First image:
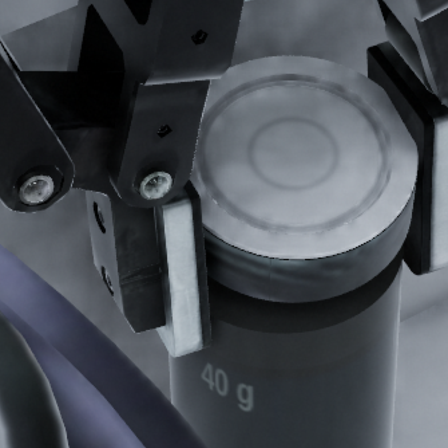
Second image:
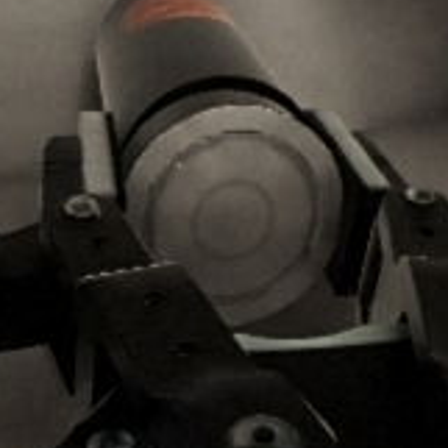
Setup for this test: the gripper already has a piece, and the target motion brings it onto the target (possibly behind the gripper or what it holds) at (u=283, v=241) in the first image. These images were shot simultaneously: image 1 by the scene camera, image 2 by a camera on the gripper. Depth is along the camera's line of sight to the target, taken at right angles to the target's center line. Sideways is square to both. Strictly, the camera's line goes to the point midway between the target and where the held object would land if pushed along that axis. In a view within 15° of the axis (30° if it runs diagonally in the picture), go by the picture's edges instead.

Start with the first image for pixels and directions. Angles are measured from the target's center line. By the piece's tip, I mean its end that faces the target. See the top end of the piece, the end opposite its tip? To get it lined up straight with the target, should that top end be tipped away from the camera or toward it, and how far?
Away from the camera, 8 degrees.
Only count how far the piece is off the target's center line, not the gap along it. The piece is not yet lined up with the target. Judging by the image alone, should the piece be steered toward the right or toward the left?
Toward the left
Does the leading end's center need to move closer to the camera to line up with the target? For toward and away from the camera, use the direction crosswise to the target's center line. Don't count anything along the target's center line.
yes
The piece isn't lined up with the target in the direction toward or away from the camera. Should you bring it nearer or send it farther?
Nearer
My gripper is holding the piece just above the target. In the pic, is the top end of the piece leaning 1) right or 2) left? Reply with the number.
1
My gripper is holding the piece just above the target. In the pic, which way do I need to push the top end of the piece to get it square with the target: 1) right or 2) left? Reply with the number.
2
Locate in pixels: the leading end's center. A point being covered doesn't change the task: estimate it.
(290, 200)
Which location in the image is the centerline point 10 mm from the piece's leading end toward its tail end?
(292, 163)
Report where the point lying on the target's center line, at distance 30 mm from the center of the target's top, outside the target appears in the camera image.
(283, 111)
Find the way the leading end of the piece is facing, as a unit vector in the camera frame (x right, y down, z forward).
[-0.05, 0.55, 0.83]
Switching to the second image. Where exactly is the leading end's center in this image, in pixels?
(218, 197)
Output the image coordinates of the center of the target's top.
(218, 173)
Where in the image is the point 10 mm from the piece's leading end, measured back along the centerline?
(230, 215)
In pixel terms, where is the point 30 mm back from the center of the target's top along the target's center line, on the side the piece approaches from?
(250, 251)
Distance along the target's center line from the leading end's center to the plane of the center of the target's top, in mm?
8.6 mm
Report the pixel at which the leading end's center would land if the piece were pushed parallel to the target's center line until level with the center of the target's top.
(210, 177)
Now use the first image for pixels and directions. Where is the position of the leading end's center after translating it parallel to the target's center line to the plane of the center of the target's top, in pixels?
(289, 236)
